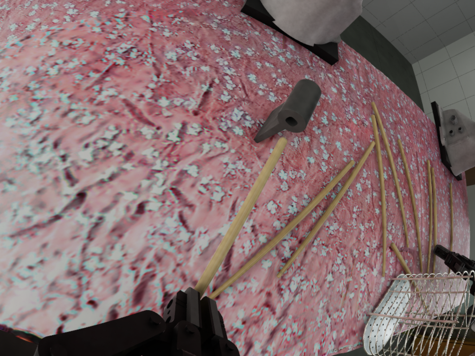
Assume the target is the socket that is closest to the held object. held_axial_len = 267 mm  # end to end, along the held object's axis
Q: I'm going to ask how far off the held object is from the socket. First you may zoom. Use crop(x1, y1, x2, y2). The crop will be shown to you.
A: crop(240, 80, 340, 180)
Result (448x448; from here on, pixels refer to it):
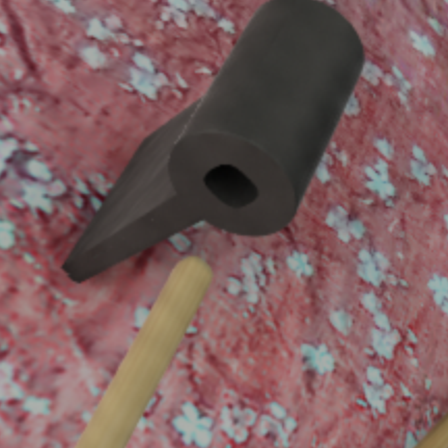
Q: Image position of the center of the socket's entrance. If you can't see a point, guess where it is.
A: [230, 186]
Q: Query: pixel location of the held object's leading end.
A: [198, 264]
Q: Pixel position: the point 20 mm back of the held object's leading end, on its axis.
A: [156, 343]
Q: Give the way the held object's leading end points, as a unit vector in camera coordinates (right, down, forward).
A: [0.47, -0.78, 0.41]
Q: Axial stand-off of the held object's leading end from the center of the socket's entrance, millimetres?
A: 18 mm
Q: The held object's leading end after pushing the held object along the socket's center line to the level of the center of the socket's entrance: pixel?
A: [232, 200]
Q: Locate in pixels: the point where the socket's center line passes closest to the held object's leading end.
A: [196, 249]
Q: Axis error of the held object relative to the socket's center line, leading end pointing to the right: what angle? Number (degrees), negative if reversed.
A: -0.3
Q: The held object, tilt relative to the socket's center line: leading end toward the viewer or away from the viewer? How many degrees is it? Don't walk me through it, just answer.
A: 0.4° away
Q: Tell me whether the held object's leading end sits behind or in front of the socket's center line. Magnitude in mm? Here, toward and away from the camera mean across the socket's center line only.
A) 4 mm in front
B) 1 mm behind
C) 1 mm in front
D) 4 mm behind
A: D
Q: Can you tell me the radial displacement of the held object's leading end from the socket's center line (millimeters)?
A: 4
